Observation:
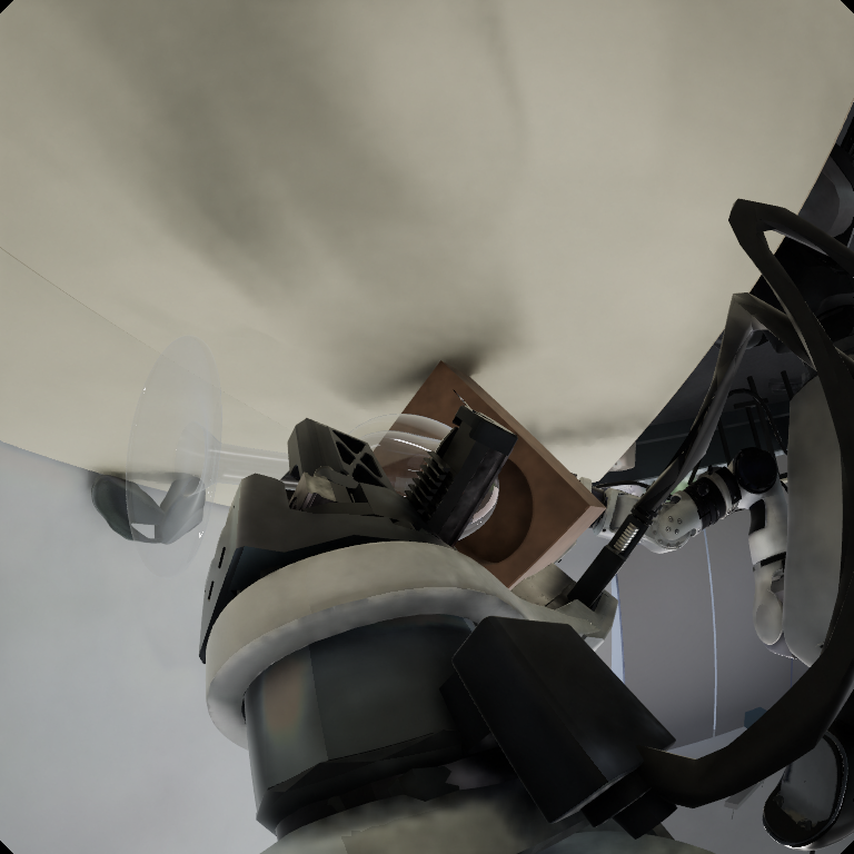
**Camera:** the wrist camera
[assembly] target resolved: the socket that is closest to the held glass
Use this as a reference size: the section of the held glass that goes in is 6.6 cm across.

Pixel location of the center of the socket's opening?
(479, 508)
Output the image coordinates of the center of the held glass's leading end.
(454, 488)
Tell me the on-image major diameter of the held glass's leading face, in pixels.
96
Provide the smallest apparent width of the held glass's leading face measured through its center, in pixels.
84
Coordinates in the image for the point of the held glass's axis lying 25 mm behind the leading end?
(433, 486)
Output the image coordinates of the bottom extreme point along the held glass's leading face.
(449, 535)
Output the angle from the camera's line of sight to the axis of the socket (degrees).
31
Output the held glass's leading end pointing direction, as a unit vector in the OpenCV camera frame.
[0.53, 0.17, 0.83]
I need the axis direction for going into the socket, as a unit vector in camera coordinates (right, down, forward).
[0.61, 0.21, 0.76]
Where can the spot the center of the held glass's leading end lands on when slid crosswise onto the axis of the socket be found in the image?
(472, 507)
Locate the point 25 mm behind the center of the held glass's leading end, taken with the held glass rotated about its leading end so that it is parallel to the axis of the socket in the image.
(429, 484)
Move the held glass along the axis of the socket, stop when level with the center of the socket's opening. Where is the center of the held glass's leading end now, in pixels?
(462, 489)
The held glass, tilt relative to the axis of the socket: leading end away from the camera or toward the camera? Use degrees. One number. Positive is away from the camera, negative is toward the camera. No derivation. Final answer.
6
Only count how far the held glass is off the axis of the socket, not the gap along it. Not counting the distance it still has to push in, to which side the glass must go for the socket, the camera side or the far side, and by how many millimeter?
To the camera side, 14 mm.
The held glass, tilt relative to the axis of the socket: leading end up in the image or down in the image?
up
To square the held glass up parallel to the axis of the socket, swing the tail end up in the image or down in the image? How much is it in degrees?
2° up
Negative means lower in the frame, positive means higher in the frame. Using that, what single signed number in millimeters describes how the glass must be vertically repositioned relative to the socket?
-10 mm
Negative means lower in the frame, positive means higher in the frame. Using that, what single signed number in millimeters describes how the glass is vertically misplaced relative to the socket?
+10 mm
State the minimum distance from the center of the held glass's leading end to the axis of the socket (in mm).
18
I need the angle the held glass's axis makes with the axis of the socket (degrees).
6
